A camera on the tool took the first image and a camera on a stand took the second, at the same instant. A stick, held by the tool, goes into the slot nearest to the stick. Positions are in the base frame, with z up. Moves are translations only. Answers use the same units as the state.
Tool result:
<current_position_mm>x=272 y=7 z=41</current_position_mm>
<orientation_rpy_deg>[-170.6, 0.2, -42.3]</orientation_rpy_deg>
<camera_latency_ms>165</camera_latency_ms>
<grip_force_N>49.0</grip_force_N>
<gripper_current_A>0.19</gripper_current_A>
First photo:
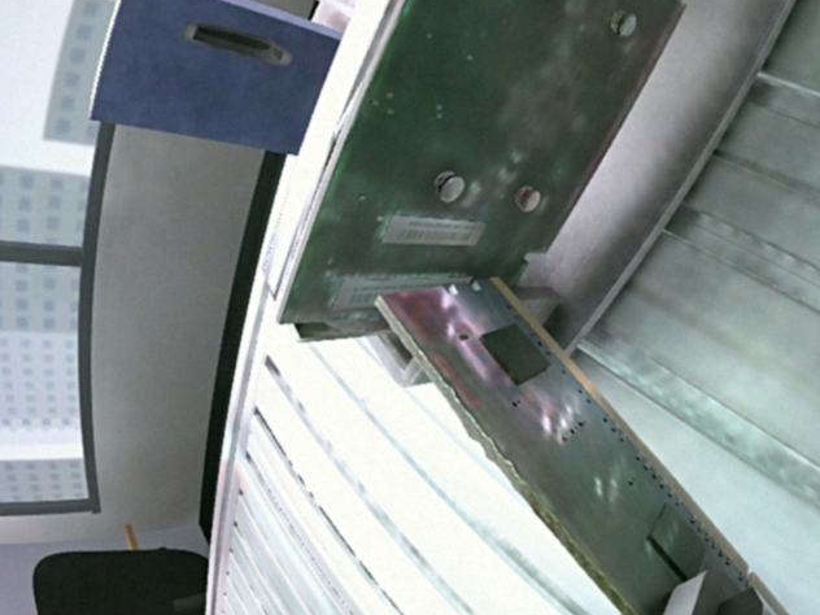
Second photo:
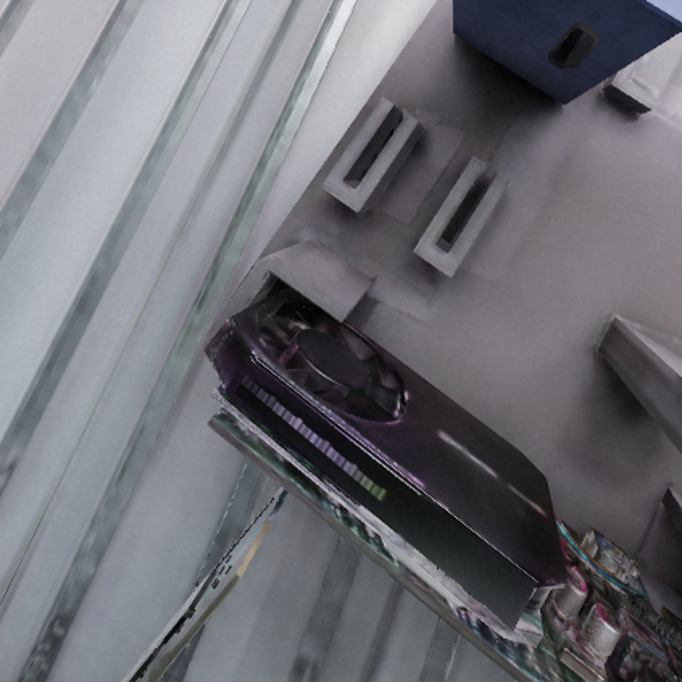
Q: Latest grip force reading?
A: 49.0 N
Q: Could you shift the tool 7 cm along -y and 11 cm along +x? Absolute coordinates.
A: x=382 y=-63 z=41
